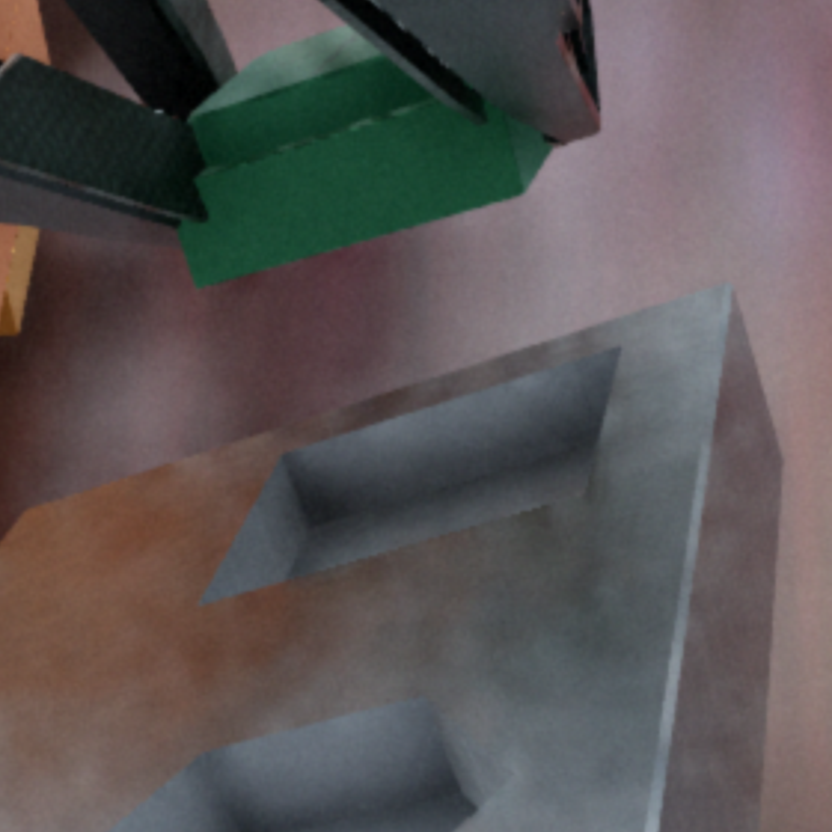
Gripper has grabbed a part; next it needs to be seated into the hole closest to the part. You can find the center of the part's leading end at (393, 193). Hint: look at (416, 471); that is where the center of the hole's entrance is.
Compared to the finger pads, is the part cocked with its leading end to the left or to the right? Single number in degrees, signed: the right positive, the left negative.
0
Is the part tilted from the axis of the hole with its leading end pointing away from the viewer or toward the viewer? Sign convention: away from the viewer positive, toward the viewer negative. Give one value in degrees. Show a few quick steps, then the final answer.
Leading end at (393, 193)
10 mm back along its center line: (362, 86)
If it were straight, that would be at (356, 88)
The difference has a component of 0.0 px away from the viewer
At about 1.69 px/mm, that's 0.0 / 1.69 = 0.0 mm
Its tail end leans asin(0.0 / 10) = 0° that way
Answer: 0
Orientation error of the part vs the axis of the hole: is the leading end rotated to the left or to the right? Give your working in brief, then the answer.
Leading end at (393, 193)
10 mm back along its center line: (362, 86)
If it were straight, that would be at (356, 88)
The difference has a component of 5.9 px to the right
At about 11.21 px/mm, that's 5.9 / 11.21 = 0.5 mm
Its tail end leans asin(0.5 / 10) = 3° that way, so its leading end points to the left
Answer: Left
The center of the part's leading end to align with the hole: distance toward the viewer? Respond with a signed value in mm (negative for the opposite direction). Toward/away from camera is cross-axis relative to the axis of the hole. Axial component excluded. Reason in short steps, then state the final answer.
Leading end at (393, 193), hole at (416, 471)
Gap along the axis ≈ 20.9 mm
Pushed straight in, it lands at (466, 397)
Its miss has a component of 49.7 px away from the viewer
Scale that way ≈ 3.15 px/mm
Offset = 49.7 / 3.15 = 15.8 mm
Answer: 15.8
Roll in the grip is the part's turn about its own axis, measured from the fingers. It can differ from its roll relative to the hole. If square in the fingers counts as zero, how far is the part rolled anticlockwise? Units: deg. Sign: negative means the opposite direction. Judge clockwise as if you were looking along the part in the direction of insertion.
0
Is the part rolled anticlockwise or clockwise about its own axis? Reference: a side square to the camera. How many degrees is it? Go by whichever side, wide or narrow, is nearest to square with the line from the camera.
17° clockwise
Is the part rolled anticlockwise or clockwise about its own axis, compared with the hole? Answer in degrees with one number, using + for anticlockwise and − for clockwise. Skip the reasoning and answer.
-3
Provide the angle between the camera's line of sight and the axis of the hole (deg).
72
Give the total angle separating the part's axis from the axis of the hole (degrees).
3
